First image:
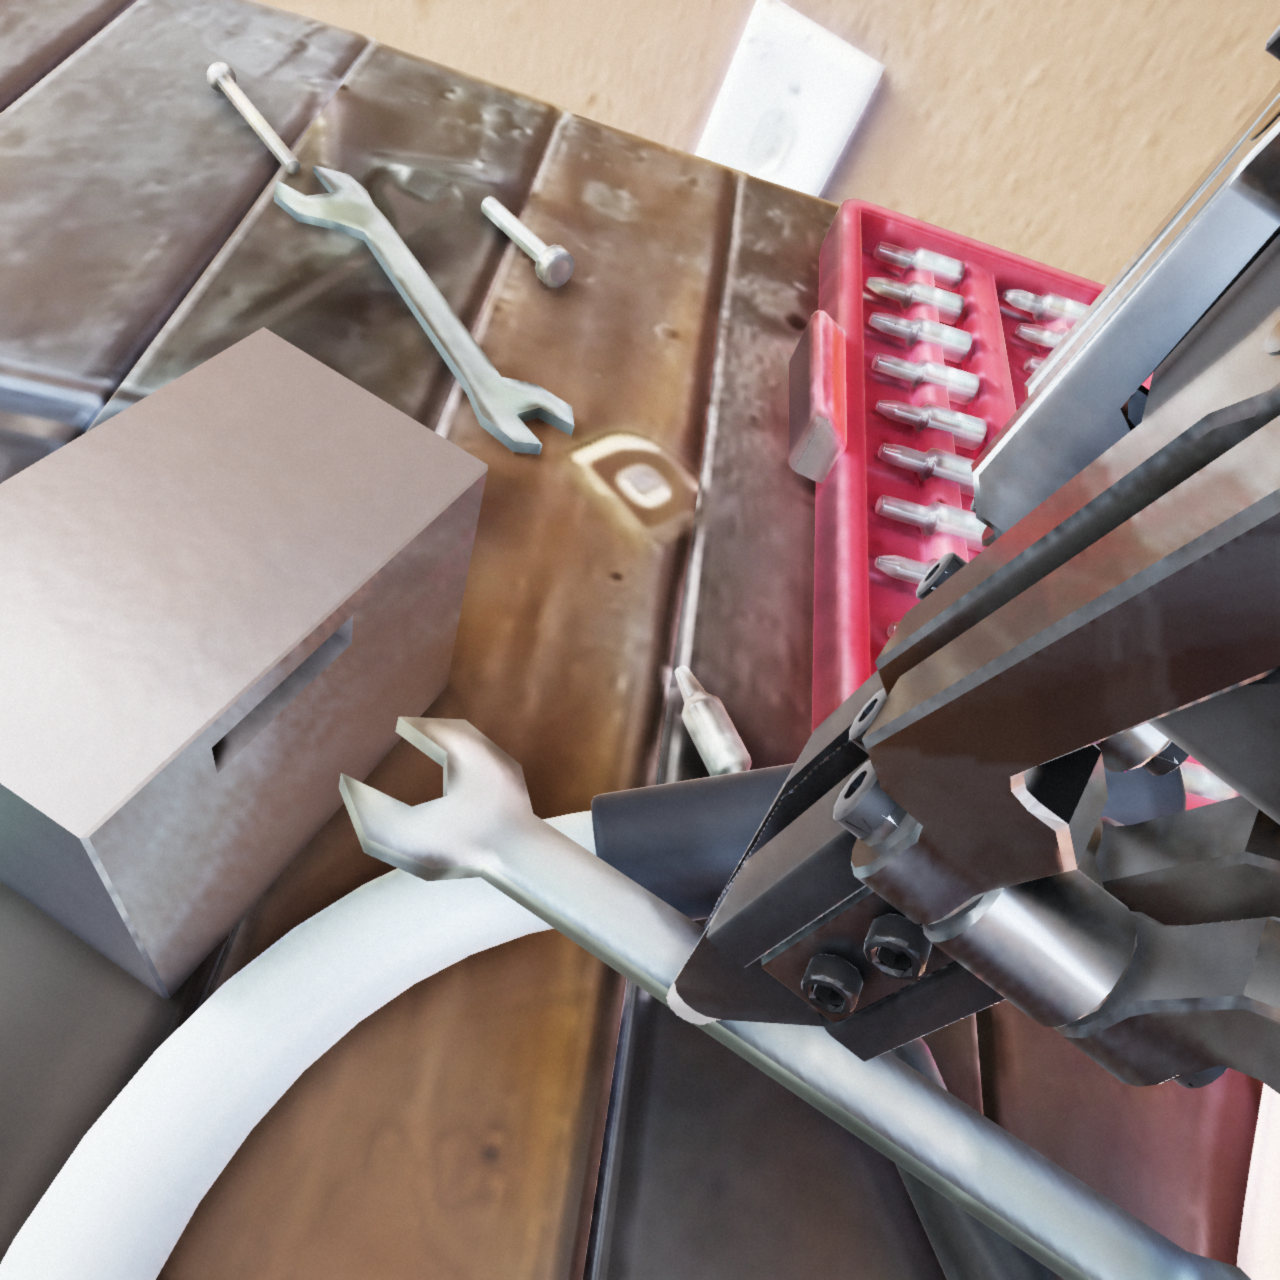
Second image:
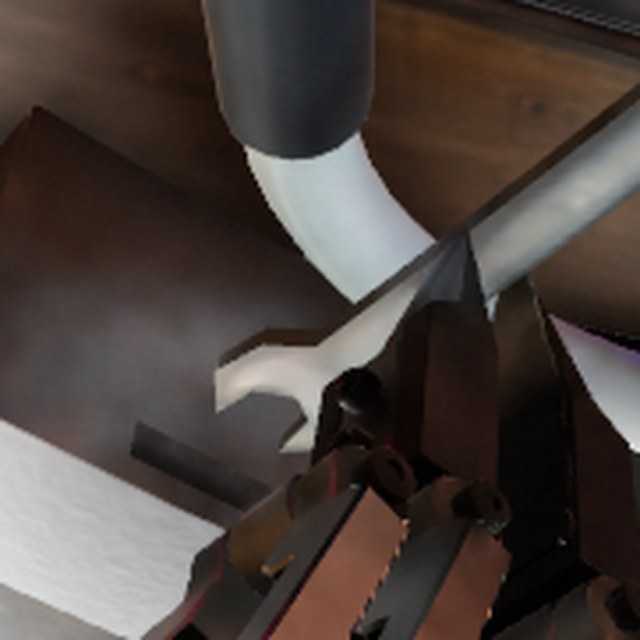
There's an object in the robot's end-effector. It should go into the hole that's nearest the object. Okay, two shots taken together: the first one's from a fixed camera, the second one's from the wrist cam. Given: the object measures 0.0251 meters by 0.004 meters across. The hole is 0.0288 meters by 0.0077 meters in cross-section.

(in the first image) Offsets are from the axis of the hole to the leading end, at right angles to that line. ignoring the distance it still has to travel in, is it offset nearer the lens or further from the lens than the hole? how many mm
further from the lens, 3 mm
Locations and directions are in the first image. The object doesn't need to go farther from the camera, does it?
No, it doesn't.
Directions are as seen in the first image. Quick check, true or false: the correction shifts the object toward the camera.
True
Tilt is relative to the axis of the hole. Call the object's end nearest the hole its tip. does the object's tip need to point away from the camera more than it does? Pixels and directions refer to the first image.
no
